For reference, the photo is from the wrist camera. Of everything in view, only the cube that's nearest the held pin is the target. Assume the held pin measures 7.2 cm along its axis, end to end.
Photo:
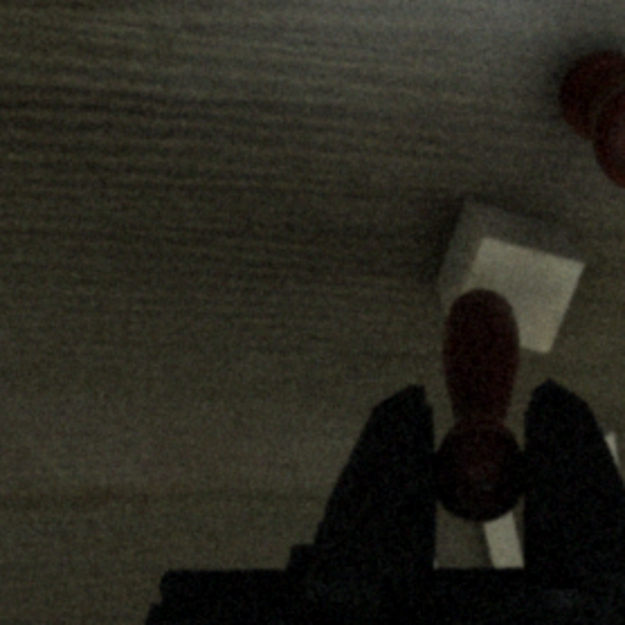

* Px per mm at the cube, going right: 3.7

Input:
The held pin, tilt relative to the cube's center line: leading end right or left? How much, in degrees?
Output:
8.5 deg right
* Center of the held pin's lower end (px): x=481, y=317
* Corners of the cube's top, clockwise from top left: x=483, y=236, x=586, y=264, x=549, y=356, x=447, y=331
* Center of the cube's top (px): x=517, y=297
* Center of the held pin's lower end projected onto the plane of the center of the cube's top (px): x=475, y=301
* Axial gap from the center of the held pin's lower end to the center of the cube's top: 9 mm

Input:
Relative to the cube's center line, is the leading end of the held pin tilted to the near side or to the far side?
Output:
Far side

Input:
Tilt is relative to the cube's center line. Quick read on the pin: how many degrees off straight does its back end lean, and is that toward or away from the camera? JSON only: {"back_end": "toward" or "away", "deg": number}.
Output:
{"back_end": "toward", "deg": 3.3}
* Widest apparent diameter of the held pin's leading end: 67 px
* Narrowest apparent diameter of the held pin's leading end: 60 px

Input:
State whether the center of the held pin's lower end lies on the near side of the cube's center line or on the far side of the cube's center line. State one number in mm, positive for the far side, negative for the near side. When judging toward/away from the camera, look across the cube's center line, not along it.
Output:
-4

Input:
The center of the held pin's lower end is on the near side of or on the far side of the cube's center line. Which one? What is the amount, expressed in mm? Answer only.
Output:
4 mm to the near side
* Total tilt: 9.1 deg
